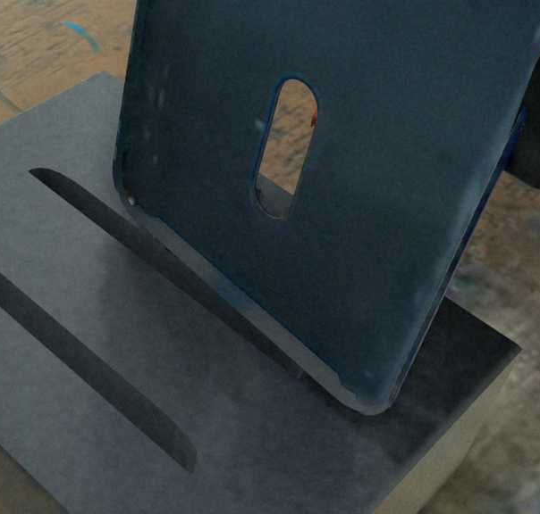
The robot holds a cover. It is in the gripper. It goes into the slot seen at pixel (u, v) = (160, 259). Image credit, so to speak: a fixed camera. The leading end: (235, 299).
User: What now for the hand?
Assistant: Tilt the cover's rear end 5° left and 7° to the near side, pivoting on its leading end. Turn it 6° counterclockwise, as seen from its rear end. Move the cover 16.3 mm left and 11.7 mm to the far side. Then push it straight in.
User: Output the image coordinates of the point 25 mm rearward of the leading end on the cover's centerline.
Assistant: (263, 201)
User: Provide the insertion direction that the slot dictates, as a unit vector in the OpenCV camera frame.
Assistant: [-0.08, 0.68, 0.73]
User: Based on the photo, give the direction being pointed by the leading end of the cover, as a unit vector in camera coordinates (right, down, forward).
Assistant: [-0.17, 0.75, 0.64]
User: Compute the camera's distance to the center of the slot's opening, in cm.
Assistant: 20.4 cm
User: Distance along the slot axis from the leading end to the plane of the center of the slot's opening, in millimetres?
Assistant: 3.7 mm
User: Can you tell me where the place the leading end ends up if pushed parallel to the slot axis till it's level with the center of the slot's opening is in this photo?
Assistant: (233, 310)
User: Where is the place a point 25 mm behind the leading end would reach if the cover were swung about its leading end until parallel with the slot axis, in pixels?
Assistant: (251, 209)
